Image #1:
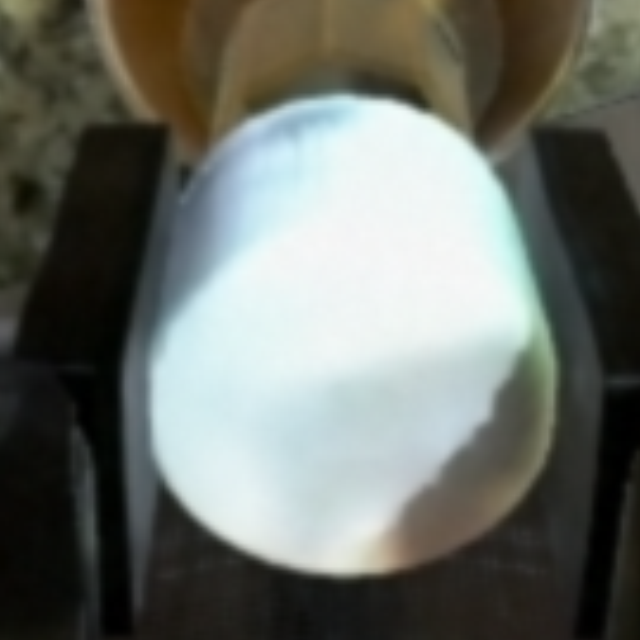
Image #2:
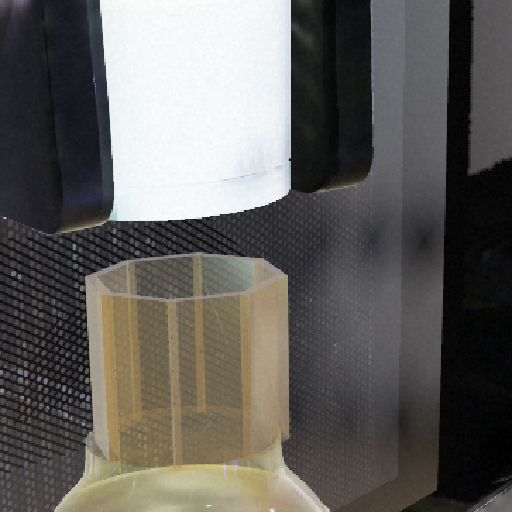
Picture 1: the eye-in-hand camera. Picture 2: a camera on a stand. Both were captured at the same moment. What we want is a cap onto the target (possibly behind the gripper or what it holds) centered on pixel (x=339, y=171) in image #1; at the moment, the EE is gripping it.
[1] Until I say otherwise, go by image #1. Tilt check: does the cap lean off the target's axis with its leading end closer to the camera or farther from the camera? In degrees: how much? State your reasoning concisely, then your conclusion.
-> Leading end at (344, 256)
20 mm back along its center line: (349, 393)
If it were straight, that would be at (345, 395)
The difference has a component of 1.9 px closer to the camera
At about 11.28 px/mm, that's 1.9 / 11.28 = 0.2 mm
Its back end leans asin(0.2 / 20) = 1° that way, so its leading end points farther from the camera
Answer: 1° farther
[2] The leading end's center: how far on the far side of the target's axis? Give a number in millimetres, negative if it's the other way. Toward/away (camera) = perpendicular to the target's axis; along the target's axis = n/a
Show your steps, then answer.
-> Image #1: leading end at (344, 256), target at (339, 171)
Image #2: leading end at (166, 194), target at (185, 276)
Let g be the gap along the axis, d the offset away from image #1's camera, and s the offset to the right in image #1
s ≈ 0.3 mm
In image #1 it looks 7.4 mm out along the axis: 0.46 g + 0.89 d = 7.4
In image #2 it looks 10.1 mm out along the axis: 0.97 g + 0.2 d - 0.12 s = 10.1
Solving: g = 9.8 mm, d = 3.3 mm
Answer: 3.3
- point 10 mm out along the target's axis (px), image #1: (339, 224)
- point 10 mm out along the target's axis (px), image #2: (182, 196)
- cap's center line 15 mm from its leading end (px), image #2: (160, 72)
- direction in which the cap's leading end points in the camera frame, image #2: [0.07, 0.94, 0.33]
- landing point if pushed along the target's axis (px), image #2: (169, 271)
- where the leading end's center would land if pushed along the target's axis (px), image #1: (343, 202)
